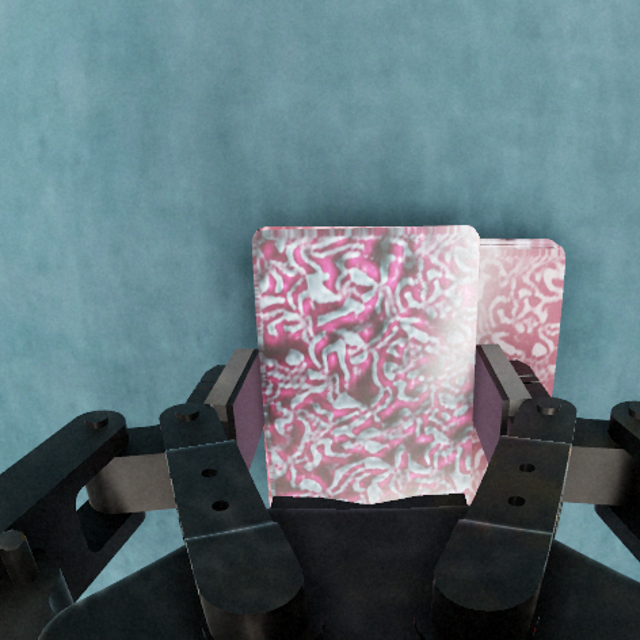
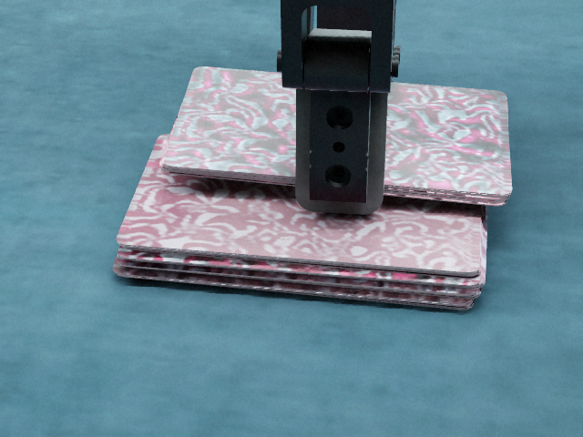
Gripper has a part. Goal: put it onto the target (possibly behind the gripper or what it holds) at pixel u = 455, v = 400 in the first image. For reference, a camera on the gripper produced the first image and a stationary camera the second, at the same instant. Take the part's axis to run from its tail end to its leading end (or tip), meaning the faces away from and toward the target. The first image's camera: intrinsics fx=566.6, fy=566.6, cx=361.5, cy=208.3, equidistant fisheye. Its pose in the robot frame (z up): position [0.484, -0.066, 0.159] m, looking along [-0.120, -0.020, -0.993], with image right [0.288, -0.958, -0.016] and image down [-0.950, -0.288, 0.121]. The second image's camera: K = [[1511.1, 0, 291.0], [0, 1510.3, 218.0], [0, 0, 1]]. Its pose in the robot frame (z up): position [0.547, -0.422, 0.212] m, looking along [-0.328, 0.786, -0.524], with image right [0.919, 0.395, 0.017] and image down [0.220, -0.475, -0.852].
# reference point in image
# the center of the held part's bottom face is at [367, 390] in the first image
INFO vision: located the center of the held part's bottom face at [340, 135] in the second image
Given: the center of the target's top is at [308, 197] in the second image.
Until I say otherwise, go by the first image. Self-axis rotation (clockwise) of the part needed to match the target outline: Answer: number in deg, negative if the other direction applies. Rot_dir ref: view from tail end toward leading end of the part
0.6

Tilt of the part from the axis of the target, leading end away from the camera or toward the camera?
away

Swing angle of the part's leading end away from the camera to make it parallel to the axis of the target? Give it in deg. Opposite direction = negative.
-1.6

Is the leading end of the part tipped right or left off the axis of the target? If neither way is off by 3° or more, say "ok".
ok

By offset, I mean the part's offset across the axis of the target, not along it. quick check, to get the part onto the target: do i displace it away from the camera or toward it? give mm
away from the camera, 10 mm

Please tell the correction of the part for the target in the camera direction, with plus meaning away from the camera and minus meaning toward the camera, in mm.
+10 mm

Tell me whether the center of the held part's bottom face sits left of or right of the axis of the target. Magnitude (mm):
left, 24 mm
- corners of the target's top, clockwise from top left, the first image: [352, 245], [567, 246], [533, 516], [351, 522]
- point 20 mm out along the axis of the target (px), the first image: [465, 433]
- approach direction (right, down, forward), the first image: [0.02, -0.12, 0.99]
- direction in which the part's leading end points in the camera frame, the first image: [0.01, -0.09, 1.00]
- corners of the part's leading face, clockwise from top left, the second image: [194, 72], [505, 101], [507, 207], [156, 173]
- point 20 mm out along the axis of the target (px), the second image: [310, 129]
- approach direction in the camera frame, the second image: [-0.02, 0.85, 0.52]
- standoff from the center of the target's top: 5 mm
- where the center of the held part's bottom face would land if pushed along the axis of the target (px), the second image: [339, 152]
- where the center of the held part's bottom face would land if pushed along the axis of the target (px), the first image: [367, 382]

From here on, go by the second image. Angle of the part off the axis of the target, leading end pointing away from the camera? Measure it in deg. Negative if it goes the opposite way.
0.5
